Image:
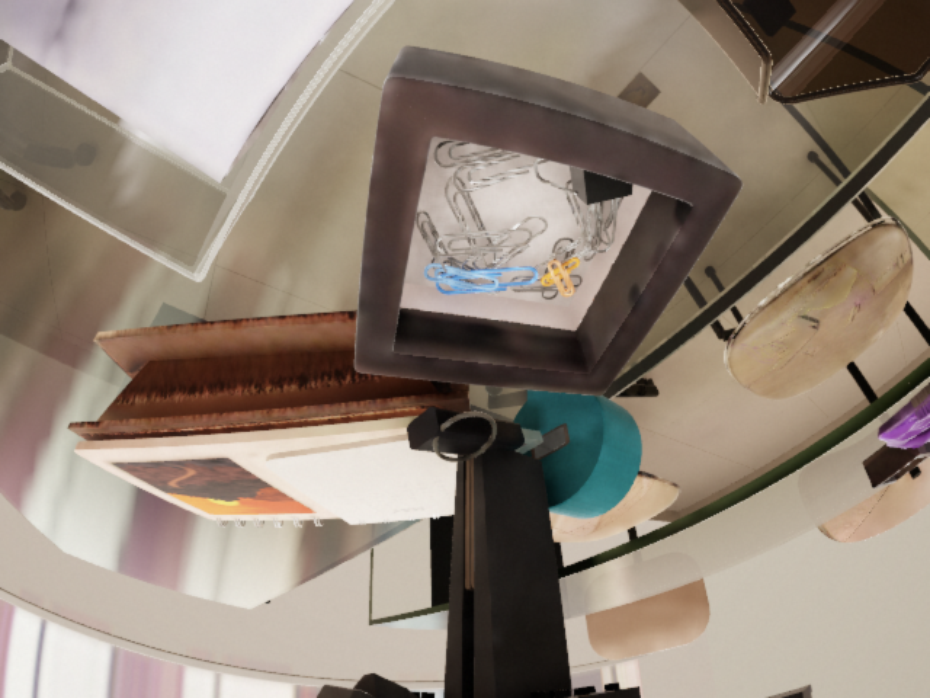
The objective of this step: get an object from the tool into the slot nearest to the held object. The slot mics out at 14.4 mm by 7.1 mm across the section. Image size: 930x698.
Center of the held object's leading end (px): (529, 443)
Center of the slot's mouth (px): (549, 442)
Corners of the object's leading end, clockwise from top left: (515, 445), (540, 430), (543, 442), (518, 456)
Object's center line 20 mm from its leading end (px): (489, 438)
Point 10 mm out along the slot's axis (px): (530, 435)
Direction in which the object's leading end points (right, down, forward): [0.73, 0.23, 0.64]
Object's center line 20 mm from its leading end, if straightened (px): (486, 427)
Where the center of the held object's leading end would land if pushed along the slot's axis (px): (541, 448)
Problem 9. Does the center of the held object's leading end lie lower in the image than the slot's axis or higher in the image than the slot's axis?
Lower
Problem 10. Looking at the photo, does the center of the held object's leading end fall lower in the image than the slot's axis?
Yes
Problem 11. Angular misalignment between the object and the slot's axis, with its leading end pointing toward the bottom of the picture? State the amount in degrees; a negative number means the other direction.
-9
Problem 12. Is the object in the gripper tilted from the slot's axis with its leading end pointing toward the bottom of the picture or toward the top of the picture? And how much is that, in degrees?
9 deg up
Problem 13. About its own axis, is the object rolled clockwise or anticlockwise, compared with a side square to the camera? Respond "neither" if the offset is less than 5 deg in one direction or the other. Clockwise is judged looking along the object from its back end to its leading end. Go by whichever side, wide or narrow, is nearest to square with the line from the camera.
Anticlockwise
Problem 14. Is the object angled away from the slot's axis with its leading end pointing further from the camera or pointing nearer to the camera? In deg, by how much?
9 deg further
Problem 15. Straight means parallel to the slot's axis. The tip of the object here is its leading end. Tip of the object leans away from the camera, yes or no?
Yes
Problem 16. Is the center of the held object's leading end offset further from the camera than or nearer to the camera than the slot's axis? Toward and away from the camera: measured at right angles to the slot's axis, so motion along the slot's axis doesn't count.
Further
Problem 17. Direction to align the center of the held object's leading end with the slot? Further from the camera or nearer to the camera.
Nearer
